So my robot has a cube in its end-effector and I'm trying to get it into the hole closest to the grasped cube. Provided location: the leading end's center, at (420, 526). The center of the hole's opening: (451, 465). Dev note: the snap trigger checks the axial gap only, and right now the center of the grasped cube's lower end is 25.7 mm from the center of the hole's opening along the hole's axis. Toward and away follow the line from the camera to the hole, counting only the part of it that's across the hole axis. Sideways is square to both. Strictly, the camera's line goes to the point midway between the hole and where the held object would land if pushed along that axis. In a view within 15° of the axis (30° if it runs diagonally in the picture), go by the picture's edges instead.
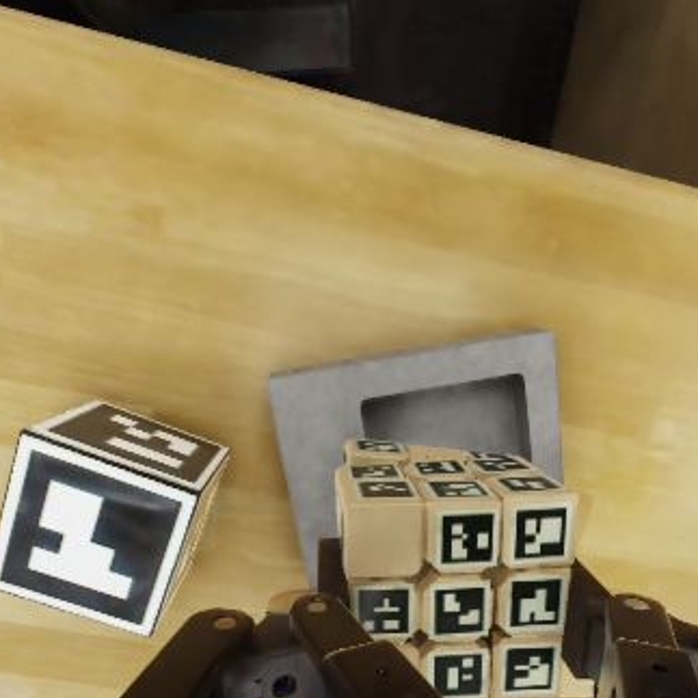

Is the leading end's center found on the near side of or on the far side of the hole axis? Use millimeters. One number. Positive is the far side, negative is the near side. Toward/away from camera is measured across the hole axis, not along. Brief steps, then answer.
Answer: Leading end at (420, 526), hole at (451, 465)
Gap along the axis ≈ 25.7 mm
Pushed straight in, it lands at (411, 500)
Its miss has a component of 13.1 px to the far side
Scale that way ≈ 2.49 px/mm
Offset = 13.1 / 2.49 = 5.3 mm
So: 5.3

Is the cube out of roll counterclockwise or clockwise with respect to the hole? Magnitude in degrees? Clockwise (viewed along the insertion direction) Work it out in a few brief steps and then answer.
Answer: Across its leading end, its midline runs from (336, 519) to (503, 533)
Matched to the hole, that would run from (337, 540) to (504, 512)
So it's rolled about 15° clockwise
So: clockwise, 15 degrees

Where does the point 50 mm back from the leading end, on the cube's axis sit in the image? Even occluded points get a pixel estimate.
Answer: (450, 597)

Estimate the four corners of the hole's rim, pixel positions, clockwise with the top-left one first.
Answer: (358, 399), (525, 371), (537, 525), (383, 550)

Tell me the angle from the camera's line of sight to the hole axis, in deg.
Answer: 20 degrees

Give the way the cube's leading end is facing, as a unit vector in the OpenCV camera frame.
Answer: [-0.04, -0.29, 0.96]
